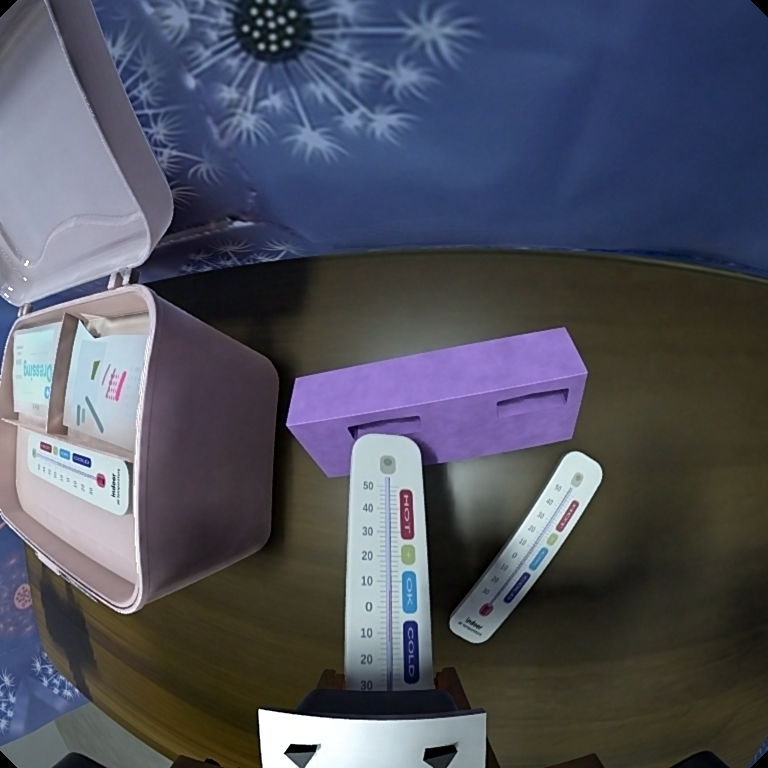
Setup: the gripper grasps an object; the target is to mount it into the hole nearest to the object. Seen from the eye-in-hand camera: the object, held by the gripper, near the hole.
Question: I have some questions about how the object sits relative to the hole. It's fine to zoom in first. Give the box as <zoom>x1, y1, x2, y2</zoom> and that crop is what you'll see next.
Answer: <zoom>180, 280, 600, 700</zoom>
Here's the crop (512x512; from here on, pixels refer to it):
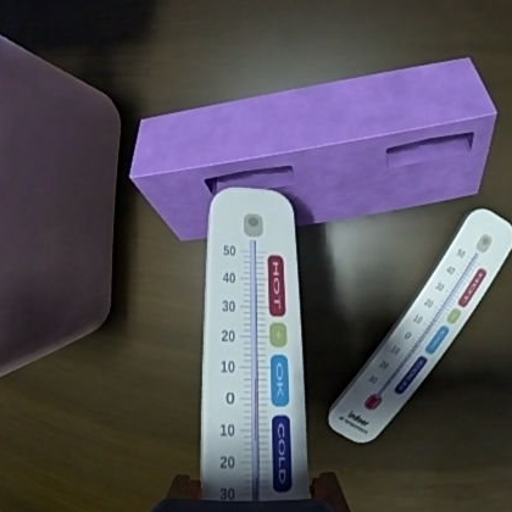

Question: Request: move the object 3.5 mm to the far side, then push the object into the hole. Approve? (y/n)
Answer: No. Twist the object 24 deg counterclockwise, as seen from its tail end. Then make that move, and guide it straight in.
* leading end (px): (250, 193)
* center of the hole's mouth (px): (250, 181)
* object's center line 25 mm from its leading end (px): (251, 253)
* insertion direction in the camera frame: [0.00, -0.74, 0.67]
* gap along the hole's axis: 8.2 mm
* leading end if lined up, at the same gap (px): (250, 198)
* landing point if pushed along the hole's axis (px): (250, 175)
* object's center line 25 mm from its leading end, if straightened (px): (251, 252)
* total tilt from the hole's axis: 2 deg
